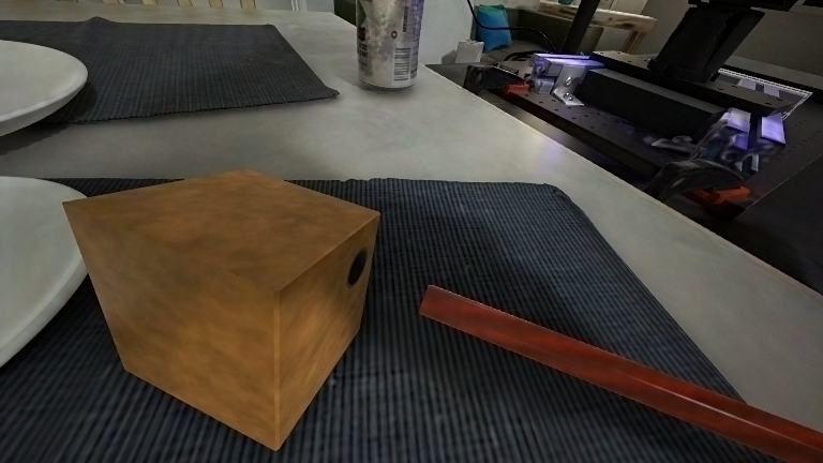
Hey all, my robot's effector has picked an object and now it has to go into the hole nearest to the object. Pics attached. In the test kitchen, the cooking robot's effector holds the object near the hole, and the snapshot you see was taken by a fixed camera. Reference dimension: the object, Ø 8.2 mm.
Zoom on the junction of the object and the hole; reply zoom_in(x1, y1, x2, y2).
zoom_in(300, 160, 510, 370)
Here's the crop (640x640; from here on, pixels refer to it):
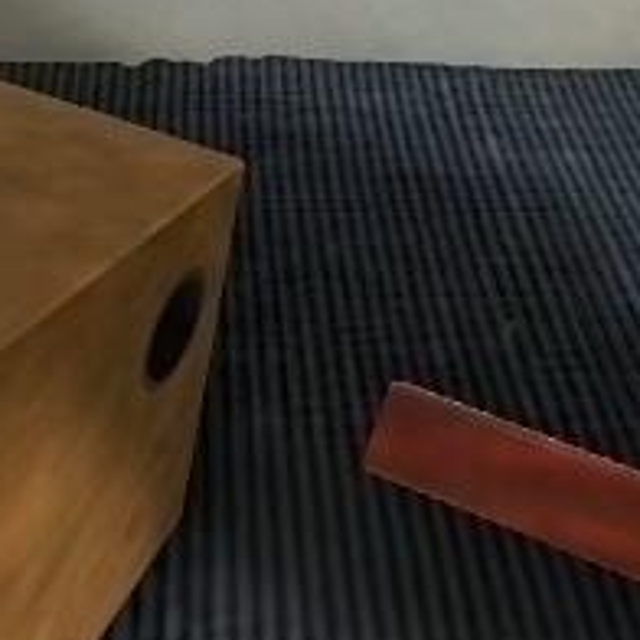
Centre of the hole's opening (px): (176, 329)
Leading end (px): (378, 422)
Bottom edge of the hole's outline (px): (154, 382)
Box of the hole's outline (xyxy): [147, 277, 201, 382]
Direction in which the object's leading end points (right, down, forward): [-0.93, -0.32, 0.18]
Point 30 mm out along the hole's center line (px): (477, 442)
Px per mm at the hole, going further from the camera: 3.3
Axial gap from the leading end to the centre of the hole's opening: 21 mm
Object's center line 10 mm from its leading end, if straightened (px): (487, 464)
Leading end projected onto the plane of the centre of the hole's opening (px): (164, 341)

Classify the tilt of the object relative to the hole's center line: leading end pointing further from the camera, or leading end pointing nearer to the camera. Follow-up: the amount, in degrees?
0°

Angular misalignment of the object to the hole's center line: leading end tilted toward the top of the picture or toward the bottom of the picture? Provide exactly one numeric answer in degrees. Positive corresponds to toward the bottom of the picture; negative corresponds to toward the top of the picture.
-1

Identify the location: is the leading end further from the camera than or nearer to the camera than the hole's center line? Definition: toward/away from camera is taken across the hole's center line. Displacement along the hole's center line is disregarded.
Nearer
